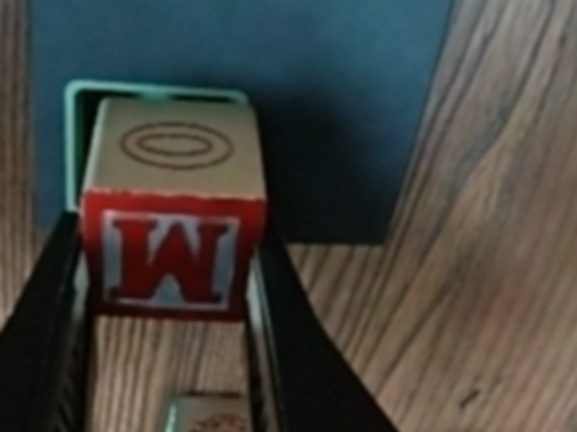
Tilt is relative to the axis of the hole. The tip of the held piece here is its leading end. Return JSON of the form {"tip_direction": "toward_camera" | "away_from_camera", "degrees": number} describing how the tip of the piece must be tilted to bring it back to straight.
{"tip_direction": "toward_camera", "degrees": 3}
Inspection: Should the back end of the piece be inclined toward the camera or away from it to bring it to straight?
The back end should be inclined 3° away from the camera.
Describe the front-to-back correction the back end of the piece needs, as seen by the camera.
Leaning away from the camera
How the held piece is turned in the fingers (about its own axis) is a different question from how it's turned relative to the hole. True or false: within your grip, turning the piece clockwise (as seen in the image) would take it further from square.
True
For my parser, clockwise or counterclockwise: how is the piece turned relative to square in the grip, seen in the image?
clockwise
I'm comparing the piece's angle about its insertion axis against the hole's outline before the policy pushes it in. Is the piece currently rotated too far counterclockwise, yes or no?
Yes.
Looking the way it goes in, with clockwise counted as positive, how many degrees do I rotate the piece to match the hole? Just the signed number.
+2
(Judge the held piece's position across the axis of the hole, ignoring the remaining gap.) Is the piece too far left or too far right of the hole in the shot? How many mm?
Right, 4.6 mm
